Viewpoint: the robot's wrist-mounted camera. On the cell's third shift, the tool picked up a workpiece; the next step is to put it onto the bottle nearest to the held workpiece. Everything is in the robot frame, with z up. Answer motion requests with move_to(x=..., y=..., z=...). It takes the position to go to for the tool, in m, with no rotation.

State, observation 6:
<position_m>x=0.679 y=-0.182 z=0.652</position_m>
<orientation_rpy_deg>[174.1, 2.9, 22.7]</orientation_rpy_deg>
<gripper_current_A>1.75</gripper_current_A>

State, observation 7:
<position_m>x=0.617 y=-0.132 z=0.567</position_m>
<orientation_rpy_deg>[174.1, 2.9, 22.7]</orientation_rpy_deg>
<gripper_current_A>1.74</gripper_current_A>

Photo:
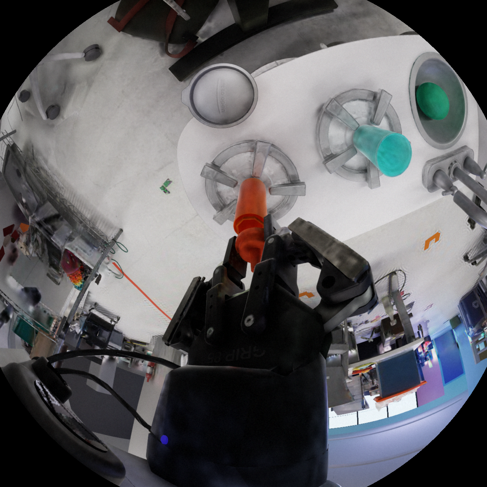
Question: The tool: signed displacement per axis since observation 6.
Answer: x=-0.062 y=0.050 z=-0.085
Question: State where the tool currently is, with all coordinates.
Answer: x=0.617 y=-0.132 z=0.567
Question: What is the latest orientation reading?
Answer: [174.1, 2.9, 22.7]
